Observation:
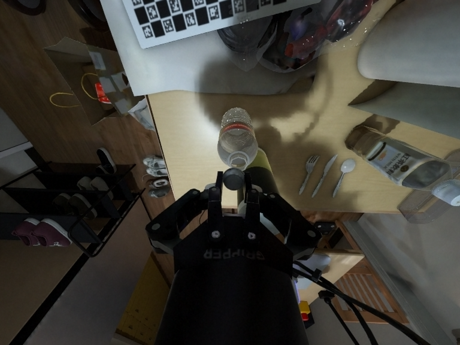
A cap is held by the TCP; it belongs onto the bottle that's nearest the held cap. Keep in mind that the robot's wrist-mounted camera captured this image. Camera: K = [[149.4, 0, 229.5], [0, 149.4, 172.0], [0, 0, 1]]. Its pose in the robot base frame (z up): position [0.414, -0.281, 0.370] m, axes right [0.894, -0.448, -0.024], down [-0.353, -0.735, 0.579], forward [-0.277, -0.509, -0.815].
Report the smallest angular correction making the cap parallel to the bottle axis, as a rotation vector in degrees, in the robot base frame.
[5, -2, 0]
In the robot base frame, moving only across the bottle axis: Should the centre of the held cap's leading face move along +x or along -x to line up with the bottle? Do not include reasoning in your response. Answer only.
+x
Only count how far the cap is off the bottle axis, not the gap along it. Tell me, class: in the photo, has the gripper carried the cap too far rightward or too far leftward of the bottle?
It has carried it too far leftward.
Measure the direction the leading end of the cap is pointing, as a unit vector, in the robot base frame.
[-0.03, -0.08, -1.00]
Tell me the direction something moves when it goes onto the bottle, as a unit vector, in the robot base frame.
[0.00, 0.00, -1.00]
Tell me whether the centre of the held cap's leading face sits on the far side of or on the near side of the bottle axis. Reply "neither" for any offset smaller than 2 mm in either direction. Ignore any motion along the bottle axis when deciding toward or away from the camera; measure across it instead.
Far side
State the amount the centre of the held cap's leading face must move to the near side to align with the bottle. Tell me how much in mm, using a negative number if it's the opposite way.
10.1
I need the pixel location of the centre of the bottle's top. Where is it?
(238, 164)
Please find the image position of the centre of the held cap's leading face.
(233, 177)
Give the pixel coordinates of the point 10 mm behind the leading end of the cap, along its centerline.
(233, 181)
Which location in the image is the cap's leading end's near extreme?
(233, 167)
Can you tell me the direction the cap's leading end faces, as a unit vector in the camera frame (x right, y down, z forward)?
[0.03, -0.51, 0.86]
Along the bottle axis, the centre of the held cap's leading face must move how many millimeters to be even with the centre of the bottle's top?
Hard to tell at this size: about 3 to 24 mm. A closer look would help.
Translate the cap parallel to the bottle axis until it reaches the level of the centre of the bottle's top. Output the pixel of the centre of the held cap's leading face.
(233, 170)
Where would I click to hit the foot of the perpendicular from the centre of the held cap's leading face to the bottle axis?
(238, 171)
